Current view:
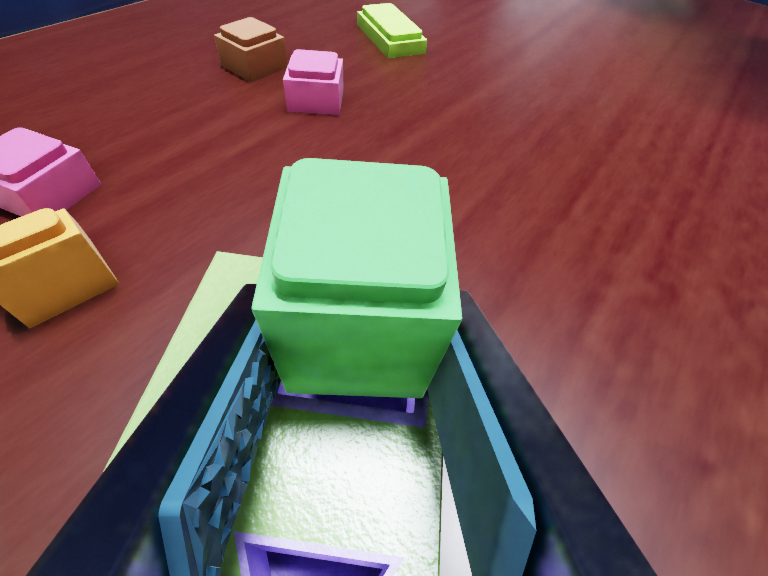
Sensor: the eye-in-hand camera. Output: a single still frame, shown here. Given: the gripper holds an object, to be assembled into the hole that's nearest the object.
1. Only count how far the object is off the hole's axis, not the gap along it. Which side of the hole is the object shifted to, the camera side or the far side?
The far side, 0.6 mm.
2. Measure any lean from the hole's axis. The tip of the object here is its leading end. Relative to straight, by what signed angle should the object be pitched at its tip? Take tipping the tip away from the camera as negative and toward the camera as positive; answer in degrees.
+4°
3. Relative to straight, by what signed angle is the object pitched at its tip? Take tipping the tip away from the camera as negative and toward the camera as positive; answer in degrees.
-4°
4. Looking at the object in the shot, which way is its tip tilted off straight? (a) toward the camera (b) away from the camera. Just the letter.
b
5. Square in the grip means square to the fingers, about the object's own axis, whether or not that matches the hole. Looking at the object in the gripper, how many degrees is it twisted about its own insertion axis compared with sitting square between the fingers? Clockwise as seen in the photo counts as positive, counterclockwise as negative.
2°
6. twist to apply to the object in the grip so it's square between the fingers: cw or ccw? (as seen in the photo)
ccw
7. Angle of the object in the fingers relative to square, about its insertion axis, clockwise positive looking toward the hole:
+2°
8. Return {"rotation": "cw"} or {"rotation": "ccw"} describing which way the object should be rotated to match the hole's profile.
{"rotation": "cw"}
